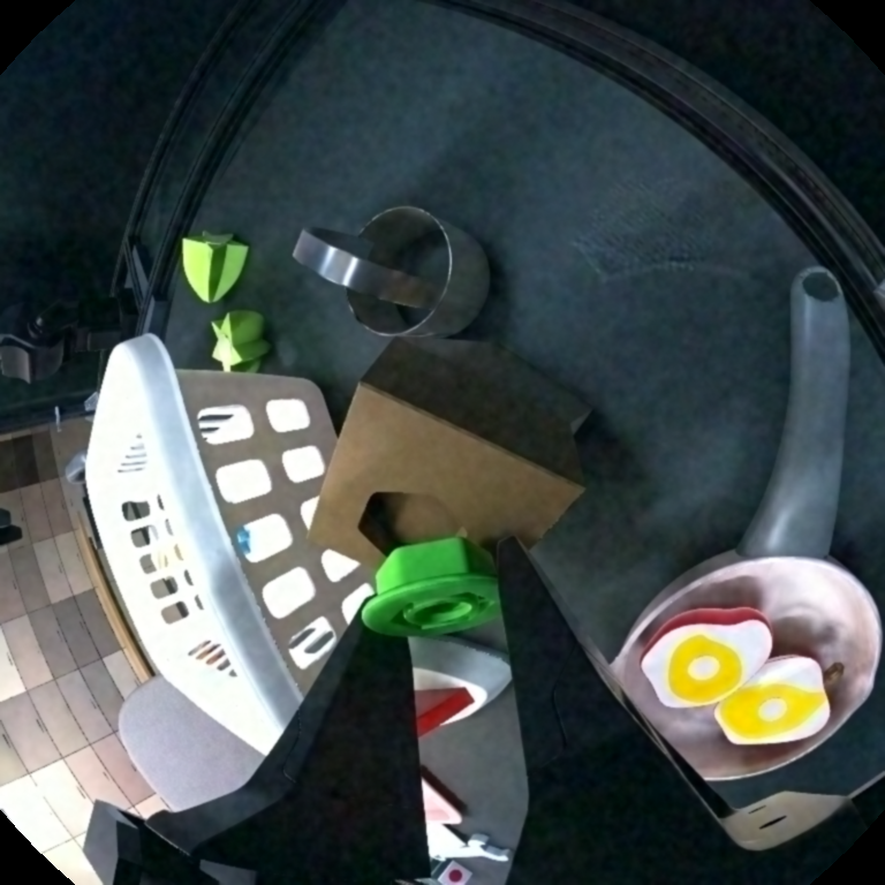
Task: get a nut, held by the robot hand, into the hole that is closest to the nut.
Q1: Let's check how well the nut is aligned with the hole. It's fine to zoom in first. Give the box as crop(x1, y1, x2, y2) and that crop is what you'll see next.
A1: crop(280, 400, 570, 690)
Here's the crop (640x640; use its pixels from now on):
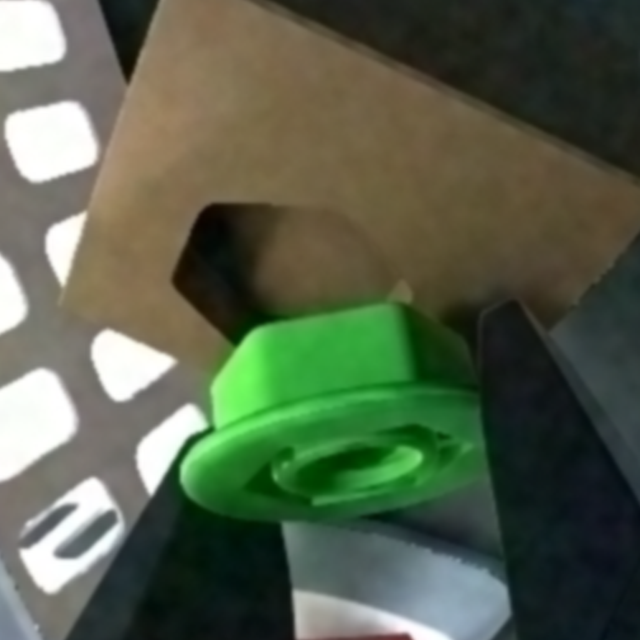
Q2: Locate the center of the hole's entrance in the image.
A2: (287, 289)
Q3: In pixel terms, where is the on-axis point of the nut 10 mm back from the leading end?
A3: (354, 451)
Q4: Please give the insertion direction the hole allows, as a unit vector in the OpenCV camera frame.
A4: [0.14, -0.54, 0.83]
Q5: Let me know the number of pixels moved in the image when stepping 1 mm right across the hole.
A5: 8.8
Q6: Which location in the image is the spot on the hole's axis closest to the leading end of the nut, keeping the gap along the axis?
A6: (268, 357)
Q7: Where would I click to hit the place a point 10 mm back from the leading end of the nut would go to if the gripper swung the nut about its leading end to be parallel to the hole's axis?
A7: (322, 441)
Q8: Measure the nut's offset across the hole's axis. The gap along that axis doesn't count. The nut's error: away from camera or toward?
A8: Toward the camera.
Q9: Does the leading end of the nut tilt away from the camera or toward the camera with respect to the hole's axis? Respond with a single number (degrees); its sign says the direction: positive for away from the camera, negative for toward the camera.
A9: -11
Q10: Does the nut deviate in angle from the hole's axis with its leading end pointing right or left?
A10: Left
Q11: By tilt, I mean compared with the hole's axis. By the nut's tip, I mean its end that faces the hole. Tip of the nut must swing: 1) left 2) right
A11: 2
